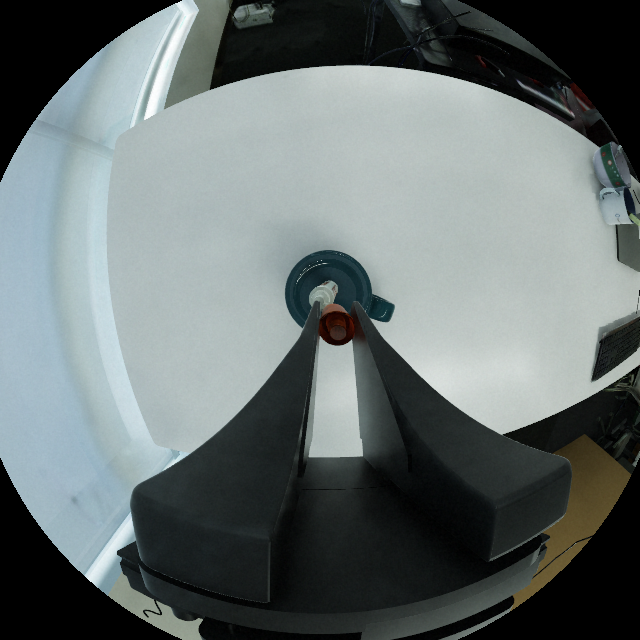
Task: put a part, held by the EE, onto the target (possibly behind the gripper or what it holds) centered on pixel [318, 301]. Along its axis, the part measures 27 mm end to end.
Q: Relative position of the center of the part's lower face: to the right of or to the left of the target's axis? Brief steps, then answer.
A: Leading end at [334, 315], target at [318, 301]
Gap along the axis ≈ 11.0 mm
Pushed straight on, it lands at [334, 312]
Its miss has a component of 15.2 px to the right
Scale that way ≈ 1.61 px/mm
Offset = 15.2 / 1.61 = 9.4 mm
So: Right
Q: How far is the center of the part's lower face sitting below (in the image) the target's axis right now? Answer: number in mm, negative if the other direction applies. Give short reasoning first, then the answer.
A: Leading end at [334, 315], target at [318, 301]
Gap along the axis ≈ 11.0 mm
Pushed straight on, it lands at [334, 312]
Its miss has a component of 10.5 px toward the bottom of the picture
Scale that way ≈ 1.59 px/mm
Offset = 10.5 / 1.59 = 6.6 mm
So: 6.6
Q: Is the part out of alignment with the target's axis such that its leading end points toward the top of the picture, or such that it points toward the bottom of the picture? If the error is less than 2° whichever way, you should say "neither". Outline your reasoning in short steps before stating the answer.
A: Leading end at [334, 315]
20 mm back along its center line: [334, 328]
If it were straight, that would be at [334, 322]
The difference has a component of 5.8 px toward the bottom of the picture
At about 1.96 px/mm, that's 5.8 / 1.96 = 3.0 mm
Its tail end leans asin(3.0 / 20) = 9° that way, so its leading end points toward the top of the picture
So: Up
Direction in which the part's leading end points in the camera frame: [0.04, -0.34, 0.94]
